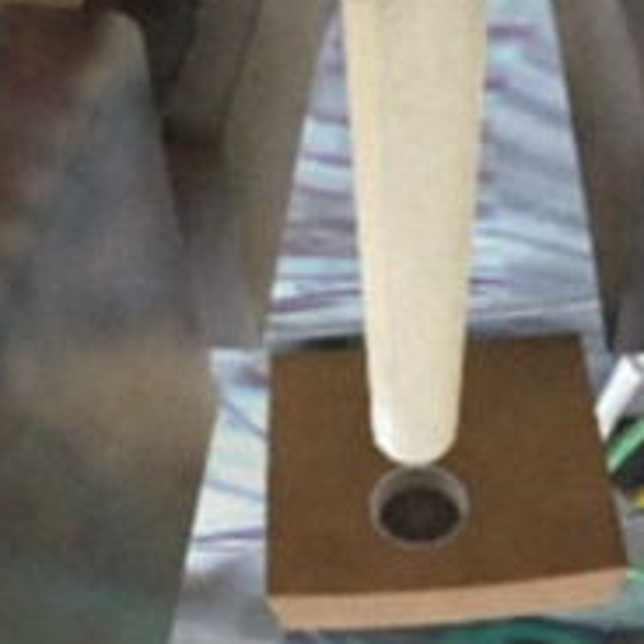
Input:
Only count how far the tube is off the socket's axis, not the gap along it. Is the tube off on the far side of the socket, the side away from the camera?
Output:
No

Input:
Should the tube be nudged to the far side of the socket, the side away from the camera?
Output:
Yes

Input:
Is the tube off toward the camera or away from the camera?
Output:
toward the camera

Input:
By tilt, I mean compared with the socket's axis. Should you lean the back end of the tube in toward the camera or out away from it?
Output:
away

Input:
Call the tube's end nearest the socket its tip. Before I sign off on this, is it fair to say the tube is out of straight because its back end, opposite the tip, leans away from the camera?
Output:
No

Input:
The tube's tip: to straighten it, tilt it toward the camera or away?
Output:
Toward, by 1.8°.
